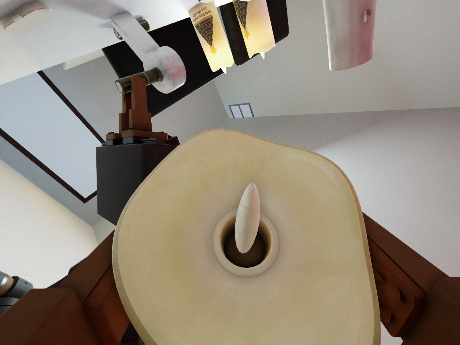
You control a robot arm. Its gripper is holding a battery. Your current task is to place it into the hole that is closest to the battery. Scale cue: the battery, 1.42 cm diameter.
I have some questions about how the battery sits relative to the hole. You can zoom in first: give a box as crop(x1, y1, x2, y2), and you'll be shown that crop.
crop(90, 20, 190, 120)
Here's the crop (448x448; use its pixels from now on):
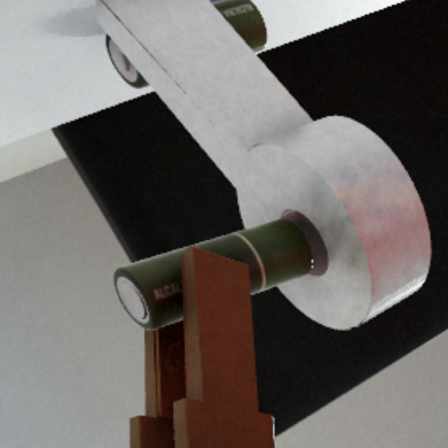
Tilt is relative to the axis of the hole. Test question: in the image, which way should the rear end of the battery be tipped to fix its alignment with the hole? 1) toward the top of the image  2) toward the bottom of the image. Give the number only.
2
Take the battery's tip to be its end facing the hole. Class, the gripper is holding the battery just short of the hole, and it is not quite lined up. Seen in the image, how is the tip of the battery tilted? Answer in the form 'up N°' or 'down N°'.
down 6°
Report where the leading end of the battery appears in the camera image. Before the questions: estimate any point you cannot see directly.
(299, 245)
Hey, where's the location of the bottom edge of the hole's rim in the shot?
(321, 275)
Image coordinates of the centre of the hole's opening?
(303, 243)
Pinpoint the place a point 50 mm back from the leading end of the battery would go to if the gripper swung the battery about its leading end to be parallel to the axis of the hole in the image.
(146, 321)
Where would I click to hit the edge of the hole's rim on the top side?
(285, 210)
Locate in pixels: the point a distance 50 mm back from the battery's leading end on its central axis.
(132, 300)
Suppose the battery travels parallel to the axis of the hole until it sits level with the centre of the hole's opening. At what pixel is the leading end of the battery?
(308, 240)
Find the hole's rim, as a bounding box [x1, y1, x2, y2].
[279, 209, 328, 276]
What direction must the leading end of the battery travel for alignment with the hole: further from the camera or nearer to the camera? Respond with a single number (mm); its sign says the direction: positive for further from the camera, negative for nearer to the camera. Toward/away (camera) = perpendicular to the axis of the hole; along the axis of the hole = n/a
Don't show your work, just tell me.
2.7
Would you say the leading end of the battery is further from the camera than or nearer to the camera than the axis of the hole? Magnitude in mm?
Nearer, 2.7 mm
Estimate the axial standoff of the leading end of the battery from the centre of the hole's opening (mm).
3.5 mm
